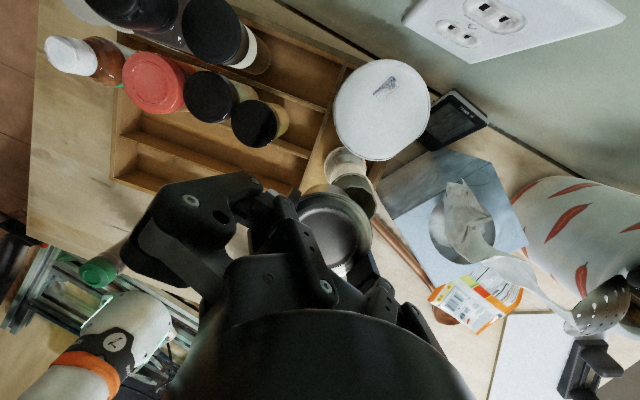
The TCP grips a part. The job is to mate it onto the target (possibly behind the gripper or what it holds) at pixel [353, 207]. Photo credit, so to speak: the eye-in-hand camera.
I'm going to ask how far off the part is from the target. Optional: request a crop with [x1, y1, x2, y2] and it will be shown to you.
[250, 140, 410, 300]
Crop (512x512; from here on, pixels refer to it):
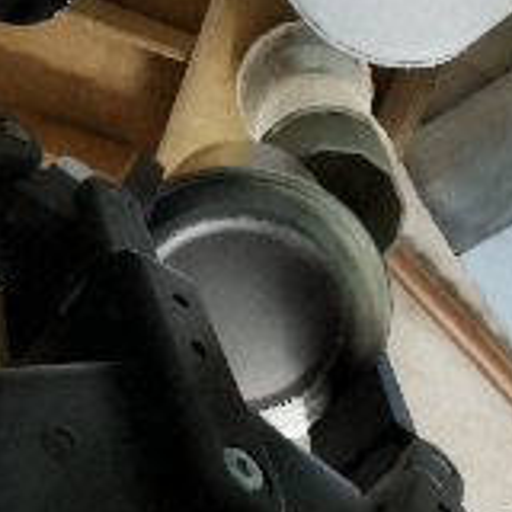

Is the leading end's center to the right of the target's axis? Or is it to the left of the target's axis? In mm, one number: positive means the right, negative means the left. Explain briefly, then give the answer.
Leading end at [238, 223], target at [331, 215]
Gap along the axis ≈ 6.9 mm
Pushed straight on, it lands at [239, 213]
Its miss has a component of 91.8 px to the left
Scale that way ≈ 3.51 px/mm
Offset = 91.8 / 3.51 = 26.2 mm
=> -26.2

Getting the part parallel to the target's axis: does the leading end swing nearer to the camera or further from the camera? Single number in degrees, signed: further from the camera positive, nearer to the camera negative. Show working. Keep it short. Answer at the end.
If it were straight, the part would be seen about 24° from end-on
It's seen about 20° from end-on
Its tail end leans 24 - 20 = 4° nearer to the camera, so its leading end points further from the camera
=> -4
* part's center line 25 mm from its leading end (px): [237, 257]
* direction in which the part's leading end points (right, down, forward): [0.03, -0.30, 0.95]
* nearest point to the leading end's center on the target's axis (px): [333, 225]
